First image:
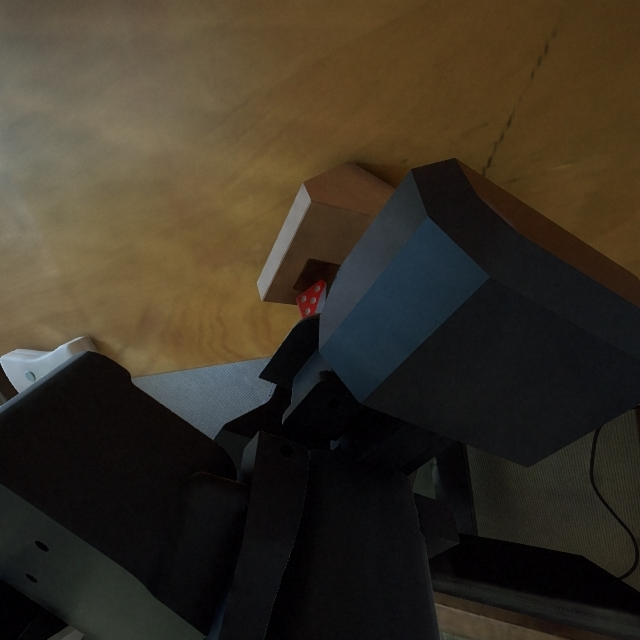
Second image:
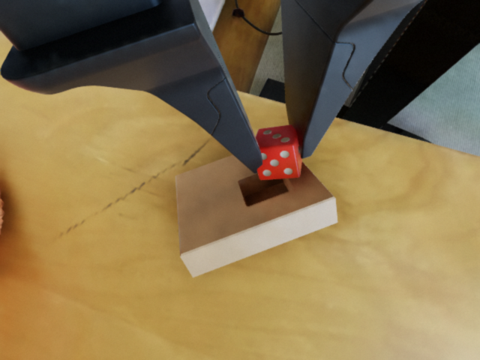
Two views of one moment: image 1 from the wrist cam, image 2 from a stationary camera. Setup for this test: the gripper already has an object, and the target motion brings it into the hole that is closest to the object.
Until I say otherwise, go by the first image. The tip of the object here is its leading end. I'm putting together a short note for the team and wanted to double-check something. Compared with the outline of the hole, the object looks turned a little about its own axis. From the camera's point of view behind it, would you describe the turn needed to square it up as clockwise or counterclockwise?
Counterclockwise
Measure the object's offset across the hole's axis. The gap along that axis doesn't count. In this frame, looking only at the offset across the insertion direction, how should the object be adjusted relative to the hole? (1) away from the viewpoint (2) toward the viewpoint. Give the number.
2
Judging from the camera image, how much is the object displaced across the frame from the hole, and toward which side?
3.0 mm toward the left
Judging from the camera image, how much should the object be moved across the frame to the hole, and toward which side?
3.0 mm toward the right
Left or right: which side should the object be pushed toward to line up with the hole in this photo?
right
